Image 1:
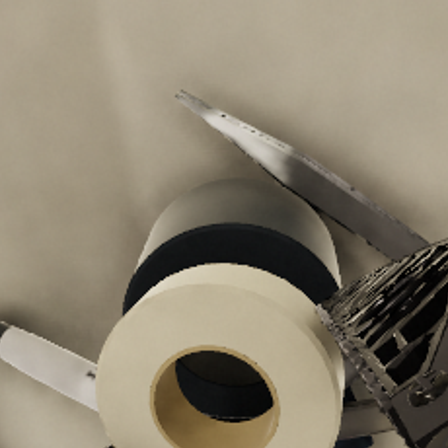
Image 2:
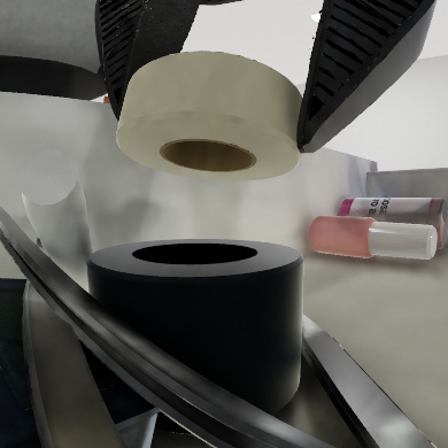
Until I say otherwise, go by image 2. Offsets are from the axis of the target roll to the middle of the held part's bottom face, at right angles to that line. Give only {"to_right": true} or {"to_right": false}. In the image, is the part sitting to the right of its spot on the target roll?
{"to_right": true}

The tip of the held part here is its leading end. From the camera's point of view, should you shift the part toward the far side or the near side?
The near side

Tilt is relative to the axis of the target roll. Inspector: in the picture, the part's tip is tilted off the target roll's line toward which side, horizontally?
Left

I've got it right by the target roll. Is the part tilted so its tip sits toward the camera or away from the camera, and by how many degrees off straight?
Tip toward the camera, 10.6°
